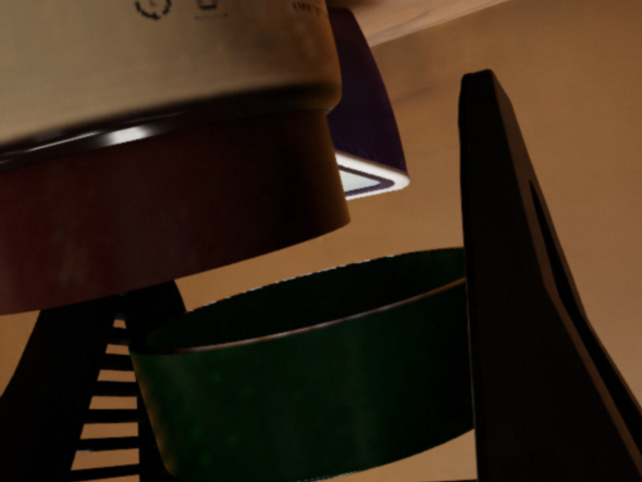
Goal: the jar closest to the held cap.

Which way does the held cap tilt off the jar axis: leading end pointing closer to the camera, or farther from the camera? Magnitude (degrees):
1° farther
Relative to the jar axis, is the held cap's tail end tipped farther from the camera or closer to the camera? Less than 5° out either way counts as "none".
none
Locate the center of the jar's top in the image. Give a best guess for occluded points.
[177, 261]
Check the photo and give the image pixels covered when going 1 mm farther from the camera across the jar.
0.7
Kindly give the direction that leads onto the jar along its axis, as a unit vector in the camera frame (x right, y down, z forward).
[-0.23, -0.97, -0.11]
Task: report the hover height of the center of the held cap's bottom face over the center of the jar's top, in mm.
11.0
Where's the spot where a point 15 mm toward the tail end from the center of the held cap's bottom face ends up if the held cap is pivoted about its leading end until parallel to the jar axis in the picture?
[338, 373]
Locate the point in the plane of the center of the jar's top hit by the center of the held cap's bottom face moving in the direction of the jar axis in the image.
[303, 229]
